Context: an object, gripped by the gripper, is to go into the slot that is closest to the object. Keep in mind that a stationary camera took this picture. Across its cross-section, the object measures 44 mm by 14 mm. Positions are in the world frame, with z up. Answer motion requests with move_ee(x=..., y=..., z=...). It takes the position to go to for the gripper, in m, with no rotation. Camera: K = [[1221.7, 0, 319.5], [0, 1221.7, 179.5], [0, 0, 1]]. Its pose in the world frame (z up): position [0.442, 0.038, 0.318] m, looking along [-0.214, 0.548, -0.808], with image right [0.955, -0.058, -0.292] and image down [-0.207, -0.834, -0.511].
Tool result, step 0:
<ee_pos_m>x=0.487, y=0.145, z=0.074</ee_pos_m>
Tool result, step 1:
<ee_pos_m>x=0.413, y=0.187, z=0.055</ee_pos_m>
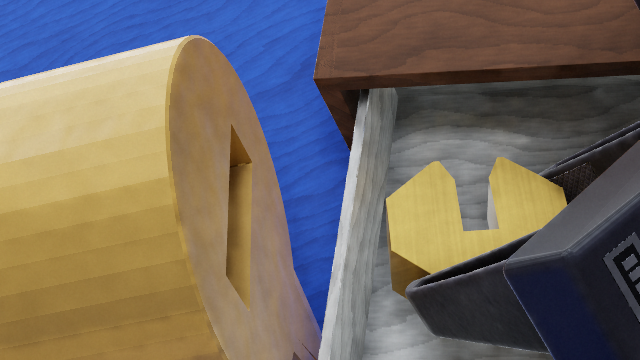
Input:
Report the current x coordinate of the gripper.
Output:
0.413 m
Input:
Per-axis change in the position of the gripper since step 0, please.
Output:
x=-0.074, y=0.042, z=-0.019
